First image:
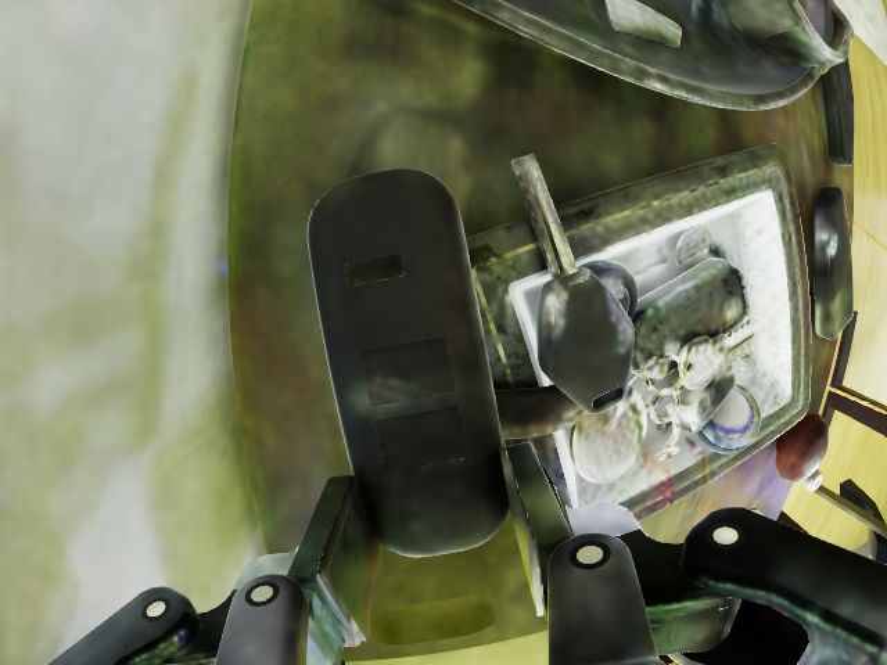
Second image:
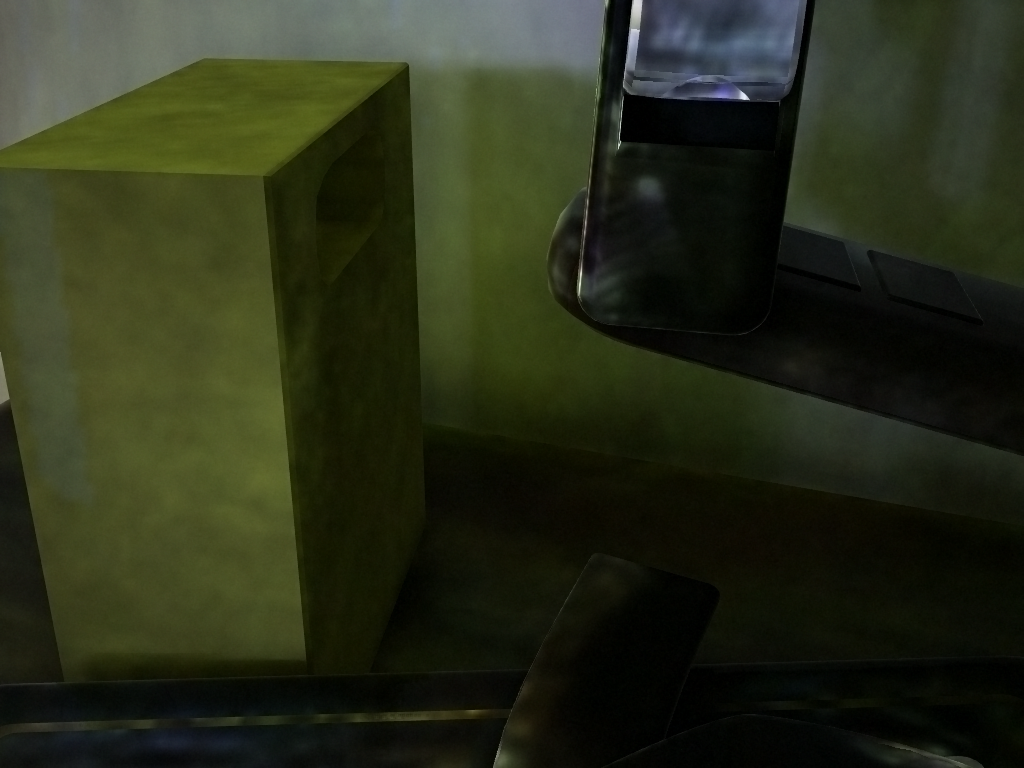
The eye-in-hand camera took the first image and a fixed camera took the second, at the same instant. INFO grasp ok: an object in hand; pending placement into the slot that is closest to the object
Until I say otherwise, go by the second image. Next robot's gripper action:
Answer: Tilt the object's tail end 13° toward the top of the picture and 4° toward the viewer, pivoting on its leading end. Move the object 3.6 mm toward the top of the picture and 9.0 mm away from the viewer. Then guide it straight in.
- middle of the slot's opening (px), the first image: (432, 620)
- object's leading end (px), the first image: (446, 548)
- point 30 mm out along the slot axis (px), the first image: (408, 555)
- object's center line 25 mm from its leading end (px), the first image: (427, 459)
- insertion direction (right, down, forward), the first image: [0.18, 0.95, 0.25]
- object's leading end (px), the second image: (553, 234)
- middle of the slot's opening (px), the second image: (353, 200)
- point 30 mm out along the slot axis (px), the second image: (567, 207)
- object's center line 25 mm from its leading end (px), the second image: (738, 286)
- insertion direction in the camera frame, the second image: [-0.99, -0.05, 0.12]
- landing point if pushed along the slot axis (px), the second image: (336, 226)
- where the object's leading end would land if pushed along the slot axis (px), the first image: (464, 613)
